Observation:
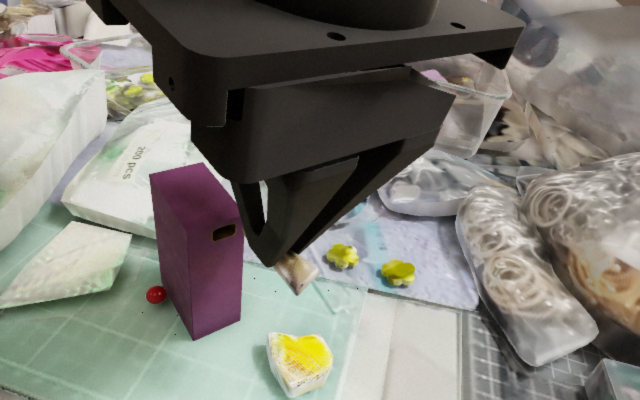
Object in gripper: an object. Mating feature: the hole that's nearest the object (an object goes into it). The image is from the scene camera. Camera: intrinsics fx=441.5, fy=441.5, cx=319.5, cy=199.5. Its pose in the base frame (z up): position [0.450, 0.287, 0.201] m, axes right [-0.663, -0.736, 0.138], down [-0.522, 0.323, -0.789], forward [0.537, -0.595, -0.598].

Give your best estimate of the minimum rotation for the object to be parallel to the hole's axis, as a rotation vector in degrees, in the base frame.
[-1, -6, -4]
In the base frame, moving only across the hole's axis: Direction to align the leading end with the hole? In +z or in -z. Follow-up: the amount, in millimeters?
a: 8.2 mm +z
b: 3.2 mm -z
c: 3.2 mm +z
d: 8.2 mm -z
b
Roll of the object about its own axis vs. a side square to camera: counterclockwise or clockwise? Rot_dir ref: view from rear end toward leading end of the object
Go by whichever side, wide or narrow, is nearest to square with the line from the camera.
Clockwise
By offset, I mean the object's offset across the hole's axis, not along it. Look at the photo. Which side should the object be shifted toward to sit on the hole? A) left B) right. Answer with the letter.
A
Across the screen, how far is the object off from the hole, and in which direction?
8.8 mm to the right
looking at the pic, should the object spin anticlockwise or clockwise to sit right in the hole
clockwise
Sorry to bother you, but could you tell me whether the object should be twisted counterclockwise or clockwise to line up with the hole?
Clockwise
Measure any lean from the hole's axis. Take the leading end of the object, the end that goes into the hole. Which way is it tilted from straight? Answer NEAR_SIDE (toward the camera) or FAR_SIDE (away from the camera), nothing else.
FAR_SIDE
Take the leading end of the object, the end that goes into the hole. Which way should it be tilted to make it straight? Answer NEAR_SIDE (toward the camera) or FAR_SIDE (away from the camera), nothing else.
NEAR_SIDE
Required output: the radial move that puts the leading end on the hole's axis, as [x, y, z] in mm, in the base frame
[1.0, 8.2, -3.2]
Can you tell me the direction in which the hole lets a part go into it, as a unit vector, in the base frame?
[0.99, -0.12, 0.00]
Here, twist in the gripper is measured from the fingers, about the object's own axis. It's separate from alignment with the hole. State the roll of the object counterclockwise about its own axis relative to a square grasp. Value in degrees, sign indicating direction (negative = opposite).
14
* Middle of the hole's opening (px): (224, 232)
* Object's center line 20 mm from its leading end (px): (273, 251)
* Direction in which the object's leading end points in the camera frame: [-0.64, -0.45, 0.63]
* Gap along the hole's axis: 4.9 mm
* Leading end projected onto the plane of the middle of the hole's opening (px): (241, 221)
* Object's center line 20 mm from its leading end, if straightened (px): (270, 257)
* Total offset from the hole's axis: 8.9 mm
